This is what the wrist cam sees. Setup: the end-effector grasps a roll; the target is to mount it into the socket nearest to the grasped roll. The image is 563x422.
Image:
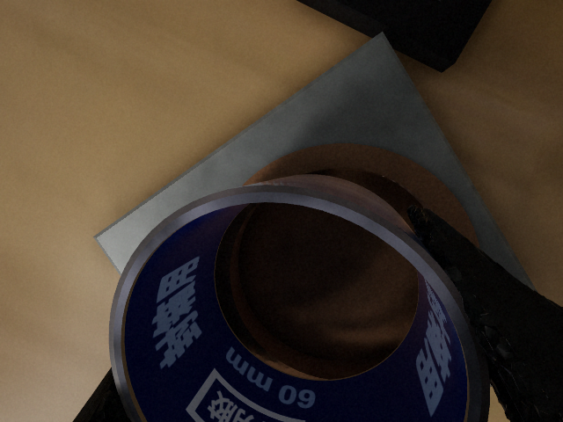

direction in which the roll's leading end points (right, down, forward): [0.23, -0.15, 0.96]

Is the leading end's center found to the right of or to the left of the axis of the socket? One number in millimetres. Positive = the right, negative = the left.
-11

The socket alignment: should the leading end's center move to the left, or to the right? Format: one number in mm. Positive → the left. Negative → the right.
-11
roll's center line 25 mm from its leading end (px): [297, 317]
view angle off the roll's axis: 23 deg

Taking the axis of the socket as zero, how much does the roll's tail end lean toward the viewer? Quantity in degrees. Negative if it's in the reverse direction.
1
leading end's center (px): [309, 285]
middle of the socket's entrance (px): [337, 280]
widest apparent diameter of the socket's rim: 227 px
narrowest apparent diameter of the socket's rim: 211 px

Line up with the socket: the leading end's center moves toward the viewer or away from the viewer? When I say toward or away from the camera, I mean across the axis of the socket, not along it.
toward

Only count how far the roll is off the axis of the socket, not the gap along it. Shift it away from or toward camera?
Toward
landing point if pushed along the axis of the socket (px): [309, 281]

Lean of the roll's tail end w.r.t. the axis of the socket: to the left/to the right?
left
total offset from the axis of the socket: 11 mm
